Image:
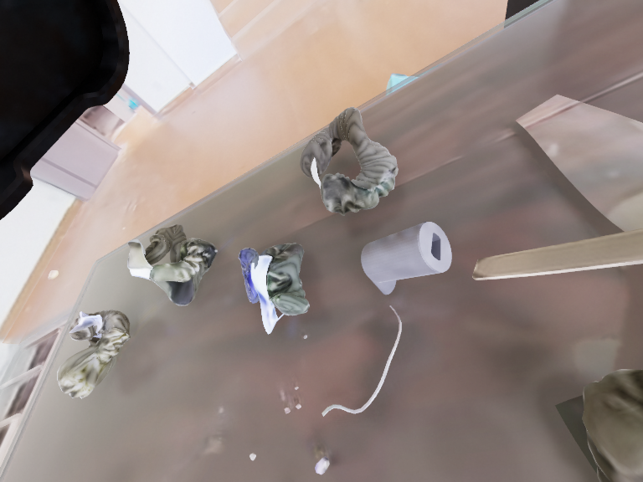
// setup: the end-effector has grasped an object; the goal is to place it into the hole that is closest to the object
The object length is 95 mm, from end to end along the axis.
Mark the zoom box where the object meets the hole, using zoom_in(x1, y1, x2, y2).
zoom_in(393, 100, 643, 350)
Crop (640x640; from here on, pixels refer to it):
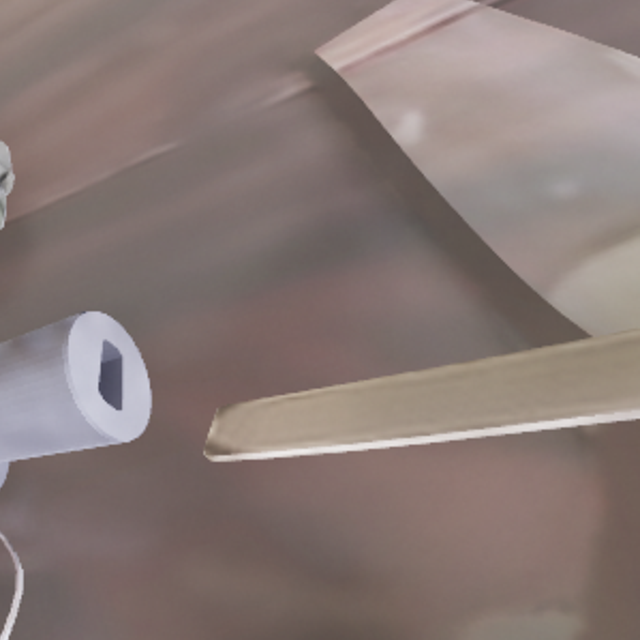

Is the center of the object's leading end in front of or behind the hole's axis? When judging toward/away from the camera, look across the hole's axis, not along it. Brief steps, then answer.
Leading end at [203, 437], hole at [111, 374]
Gap along the axis ≈ 9.4 mm
Pushed straight in, it lands at [120, 450]
Its miss has a component of 12.8 px toward the viewer
Scale that way ≈ 4.55 px/mm
Offset = 12.8 / 4.55 = 2.8 mm
Answer: in front

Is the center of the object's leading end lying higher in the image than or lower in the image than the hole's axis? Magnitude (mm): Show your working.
Leading end at [203, 437], hole at [111, 374]
Gap along the axis ≈ 9.4 mm
Pushed straight in, it lands at [120, 450]
Its miss has a component of 76.6 px toward the bottom of the picture
Scale that way ≈ 8.34 px/mm
Offset = 76.6 / 8.34 = 9.2 mm
Answer: 9.2 mm lower
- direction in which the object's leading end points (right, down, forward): [-0.52, 0.27, 0.81]
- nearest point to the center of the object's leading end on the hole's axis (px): [188, 353]
